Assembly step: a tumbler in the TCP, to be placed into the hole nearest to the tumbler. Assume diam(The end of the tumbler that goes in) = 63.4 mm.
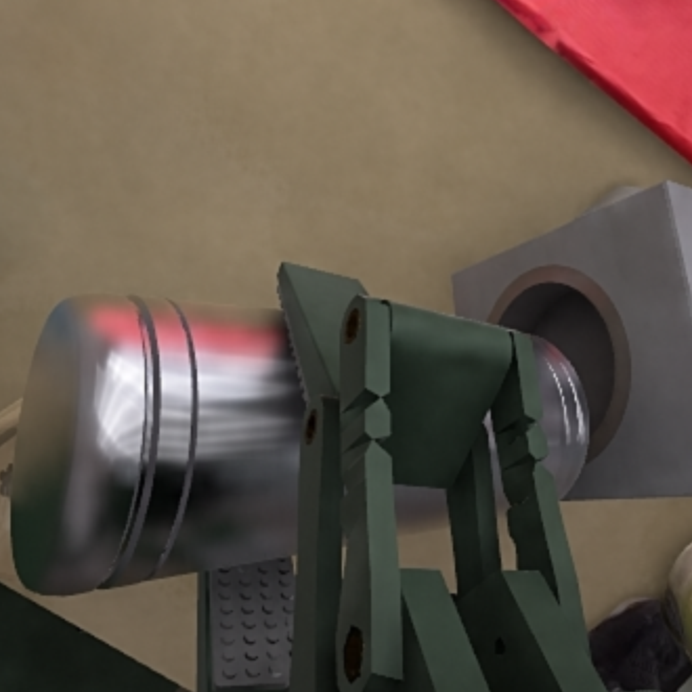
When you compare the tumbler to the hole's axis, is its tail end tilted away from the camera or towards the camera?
towards
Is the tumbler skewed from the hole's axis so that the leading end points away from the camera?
yes
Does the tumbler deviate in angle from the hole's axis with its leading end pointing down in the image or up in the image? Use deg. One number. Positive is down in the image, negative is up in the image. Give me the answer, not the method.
+1
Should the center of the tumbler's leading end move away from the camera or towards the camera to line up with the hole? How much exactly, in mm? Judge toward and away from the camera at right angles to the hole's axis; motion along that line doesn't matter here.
5.0 mm away
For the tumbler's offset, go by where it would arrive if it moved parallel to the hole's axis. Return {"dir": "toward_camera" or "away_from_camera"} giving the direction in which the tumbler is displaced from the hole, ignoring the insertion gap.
{"dir": "toward_camera"}
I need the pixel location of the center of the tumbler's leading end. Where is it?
(523, 420)
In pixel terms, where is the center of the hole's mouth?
(546, 365)
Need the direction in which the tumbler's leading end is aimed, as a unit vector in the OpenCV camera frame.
[0.74, 0.15, 0.66]
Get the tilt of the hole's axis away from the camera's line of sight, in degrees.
43
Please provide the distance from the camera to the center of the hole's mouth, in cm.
26.7 cm
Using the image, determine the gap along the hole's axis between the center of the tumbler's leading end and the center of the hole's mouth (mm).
19.2
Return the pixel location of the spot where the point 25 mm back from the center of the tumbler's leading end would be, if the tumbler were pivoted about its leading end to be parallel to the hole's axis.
(471, 423)
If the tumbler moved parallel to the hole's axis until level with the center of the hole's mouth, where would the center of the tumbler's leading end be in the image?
(558, 418)
